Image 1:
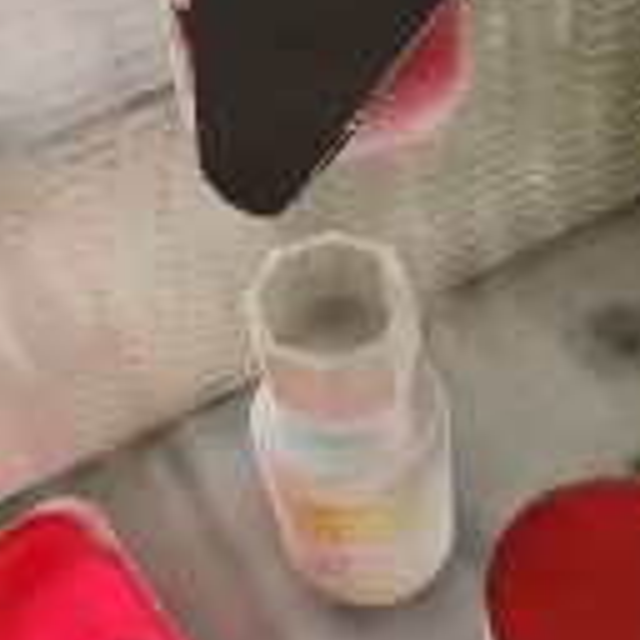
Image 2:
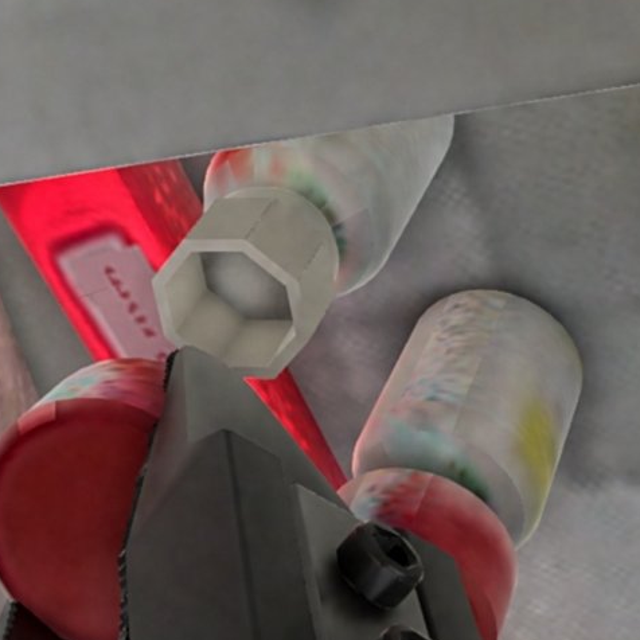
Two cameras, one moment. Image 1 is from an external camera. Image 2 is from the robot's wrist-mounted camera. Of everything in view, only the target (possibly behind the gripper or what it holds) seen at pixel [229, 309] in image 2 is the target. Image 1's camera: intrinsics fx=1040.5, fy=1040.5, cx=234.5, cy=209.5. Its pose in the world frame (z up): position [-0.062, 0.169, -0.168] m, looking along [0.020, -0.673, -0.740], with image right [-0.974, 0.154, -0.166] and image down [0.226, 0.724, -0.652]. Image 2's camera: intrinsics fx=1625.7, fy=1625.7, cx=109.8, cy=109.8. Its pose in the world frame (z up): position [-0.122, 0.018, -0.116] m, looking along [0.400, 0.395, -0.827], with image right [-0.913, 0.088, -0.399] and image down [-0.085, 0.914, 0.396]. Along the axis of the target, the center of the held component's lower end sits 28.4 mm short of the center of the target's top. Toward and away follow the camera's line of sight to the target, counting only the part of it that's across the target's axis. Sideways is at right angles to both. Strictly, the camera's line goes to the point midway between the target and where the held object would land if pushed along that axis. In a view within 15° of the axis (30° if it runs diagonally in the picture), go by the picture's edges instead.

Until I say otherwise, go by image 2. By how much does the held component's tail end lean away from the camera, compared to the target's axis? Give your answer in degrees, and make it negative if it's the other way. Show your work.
Leading end at (144, 477)
10 mm back along its center line: (109, 520)
If it were straight, that would be at (100, 545)
The difference has a component of 22.6 px towards the camera
At about 8.39 px/mm, that's 22.6 / 8.39 = 2.7 mm
Its tail end leans asin(2.7 / 10) = 16° that way, so its leading end points away from the camera
Answer: -16
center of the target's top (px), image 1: (328, 296)
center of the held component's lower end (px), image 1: (319, 94)
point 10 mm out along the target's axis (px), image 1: (318, 234)
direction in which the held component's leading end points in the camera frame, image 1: [0.11, 0.84, 0.54]
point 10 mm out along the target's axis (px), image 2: (196, 359)
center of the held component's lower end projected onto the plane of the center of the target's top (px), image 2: (247, 320)
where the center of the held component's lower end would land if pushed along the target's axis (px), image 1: (349, 300)
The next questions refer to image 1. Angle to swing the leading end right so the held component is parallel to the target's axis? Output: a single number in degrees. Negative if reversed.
4
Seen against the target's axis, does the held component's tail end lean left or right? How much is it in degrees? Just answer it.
right, 4 degrees
